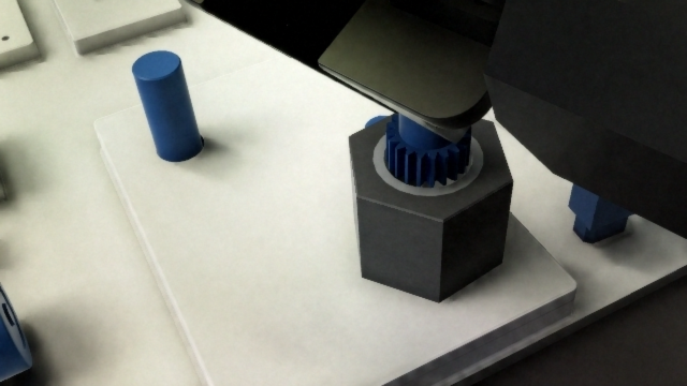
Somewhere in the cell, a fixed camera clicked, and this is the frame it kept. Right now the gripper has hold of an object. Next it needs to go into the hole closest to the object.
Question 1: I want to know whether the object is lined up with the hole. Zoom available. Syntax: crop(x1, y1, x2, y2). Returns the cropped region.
crop(370, 100, 520, 250)
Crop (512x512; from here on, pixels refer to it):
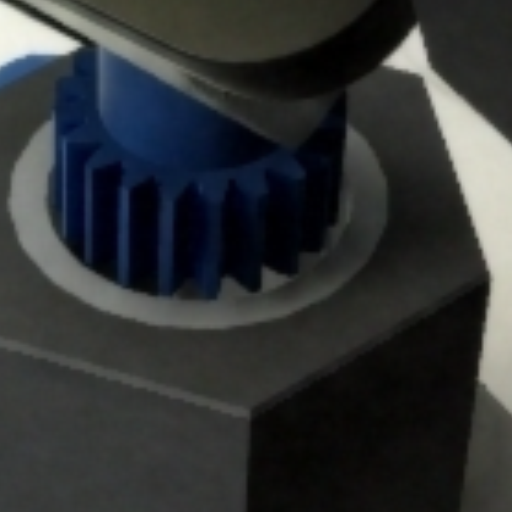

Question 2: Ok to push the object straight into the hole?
No. Move the object 2 mm away from the camera. Then slide it straight in.

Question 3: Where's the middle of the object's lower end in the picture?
(195, 199)

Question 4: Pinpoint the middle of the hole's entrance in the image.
(197, 194)

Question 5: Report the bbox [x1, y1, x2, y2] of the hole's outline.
[45, 95, 350, 301]

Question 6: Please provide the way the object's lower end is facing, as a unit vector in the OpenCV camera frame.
[0.04, 0.69, 0.72]

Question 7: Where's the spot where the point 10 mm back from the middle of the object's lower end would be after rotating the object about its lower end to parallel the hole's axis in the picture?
(198, 104)

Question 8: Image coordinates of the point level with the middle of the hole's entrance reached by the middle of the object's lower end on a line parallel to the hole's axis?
(195, 214)

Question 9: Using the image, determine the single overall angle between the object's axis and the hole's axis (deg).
1
